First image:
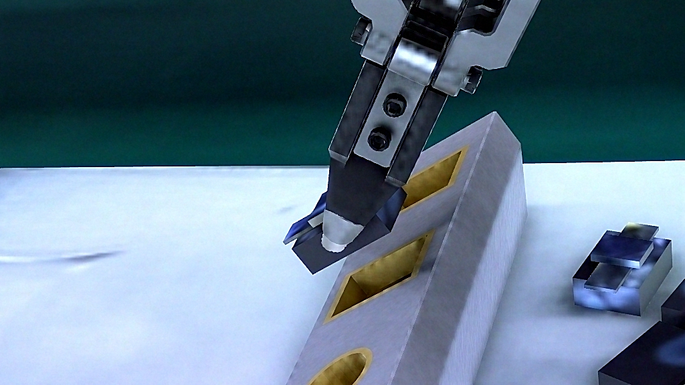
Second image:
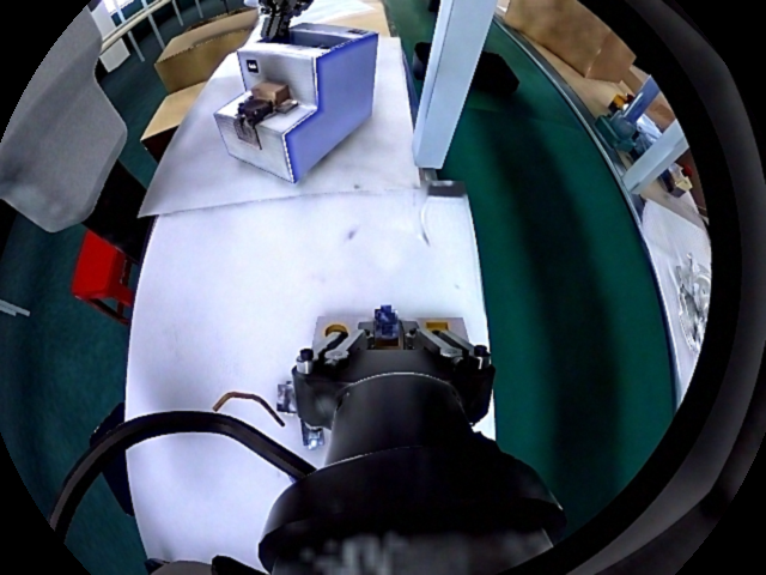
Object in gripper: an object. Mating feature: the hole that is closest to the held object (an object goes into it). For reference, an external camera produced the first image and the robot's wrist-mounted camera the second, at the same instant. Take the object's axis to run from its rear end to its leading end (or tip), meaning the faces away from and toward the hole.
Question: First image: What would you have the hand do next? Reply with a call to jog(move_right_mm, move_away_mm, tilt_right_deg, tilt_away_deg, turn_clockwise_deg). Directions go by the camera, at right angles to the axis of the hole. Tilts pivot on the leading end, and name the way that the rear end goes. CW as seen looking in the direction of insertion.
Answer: jog(-3.0, 4.3, 0, 0, 1)
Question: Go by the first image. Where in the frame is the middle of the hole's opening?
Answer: (379, 276)
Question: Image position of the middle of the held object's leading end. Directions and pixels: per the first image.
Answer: (360, 234)
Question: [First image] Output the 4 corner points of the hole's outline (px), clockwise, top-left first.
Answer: (350, 275), (427, 234), (410, 276), (331, 317)
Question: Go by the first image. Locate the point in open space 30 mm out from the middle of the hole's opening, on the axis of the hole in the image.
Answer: (309, 190)
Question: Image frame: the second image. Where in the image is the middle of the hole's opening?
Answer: (387, 333)
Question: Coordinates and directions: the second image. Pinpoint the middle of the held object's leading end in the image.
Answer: (386, 327)
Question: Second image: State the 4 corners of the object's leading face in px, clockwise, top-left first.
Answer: (374, 316), (396, 316), (398, 340), (374, 339)
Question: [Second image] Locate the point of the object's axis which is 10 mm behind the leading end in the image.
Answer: (386, 319)
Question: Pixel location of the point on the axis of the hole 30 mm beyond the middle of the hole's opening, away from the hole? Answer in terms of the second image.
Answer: (389, 310)
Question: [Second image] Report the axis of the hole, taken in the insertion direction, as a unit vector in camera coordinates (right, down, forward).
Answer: [-0.03, 0.75, 0.66]
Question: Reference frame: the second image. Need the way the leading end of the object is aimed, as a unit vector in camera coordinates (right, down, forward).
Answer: [-0.03, 0.75, 0.66]
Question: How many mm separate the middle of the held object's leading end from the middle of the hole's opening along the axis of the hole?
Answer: 13.6 mm
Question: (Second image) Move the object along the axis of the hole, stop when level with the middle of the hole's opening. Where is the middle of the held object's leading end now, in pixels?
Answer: (385, 337)
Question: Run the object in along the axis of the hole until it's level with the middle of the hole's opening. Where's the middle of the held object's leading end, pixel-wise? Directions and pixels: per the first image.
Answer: (391, 272)
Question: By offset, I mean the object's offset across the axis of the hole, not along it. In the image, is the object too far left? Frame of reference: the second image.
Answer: Yes
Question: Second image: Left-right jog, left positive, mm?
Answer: -1.7 mm
